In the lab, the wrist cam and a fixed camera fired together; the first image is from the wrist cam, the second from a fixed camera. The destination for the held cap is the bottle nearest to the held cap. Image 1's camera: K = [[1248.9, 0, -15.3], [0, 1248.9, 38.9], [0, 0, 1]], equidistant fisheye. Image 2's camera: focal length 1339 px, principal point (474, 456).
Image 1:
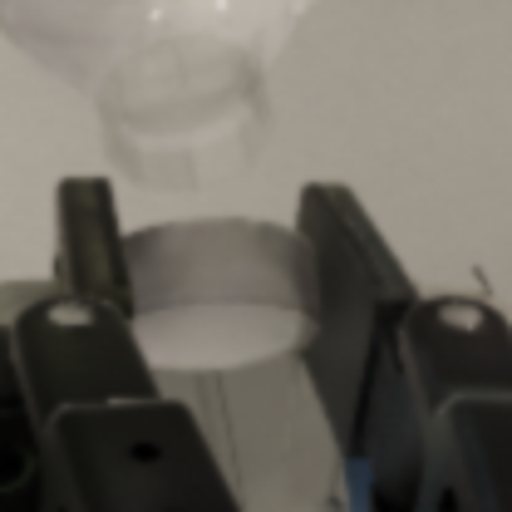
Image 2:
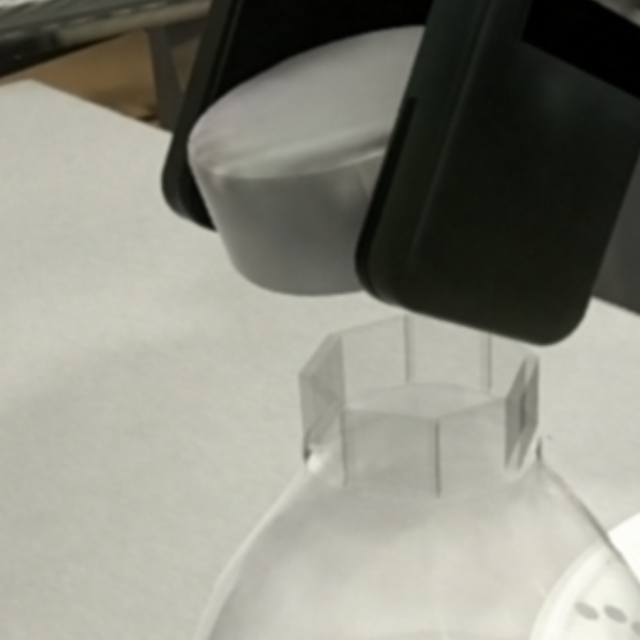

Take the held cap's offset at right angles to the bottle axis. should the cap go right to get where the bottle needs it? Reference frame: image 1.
yes
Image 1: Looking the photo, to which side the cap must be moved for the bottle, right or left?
Right
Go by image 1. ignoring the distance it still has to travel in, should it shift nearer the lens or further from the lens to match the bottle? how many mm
nearer the lens, 3.3 mm
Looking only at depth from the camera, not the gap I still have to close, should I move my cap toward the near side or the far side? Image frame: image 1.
Toward the near side.
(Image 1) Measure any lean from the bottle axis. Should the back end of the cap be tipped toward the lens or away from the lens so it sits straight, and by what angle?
Toward the lens, 12°
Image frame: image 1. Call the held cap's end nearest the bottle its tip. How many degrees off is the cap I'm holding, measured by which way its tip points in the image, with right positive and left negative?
8°
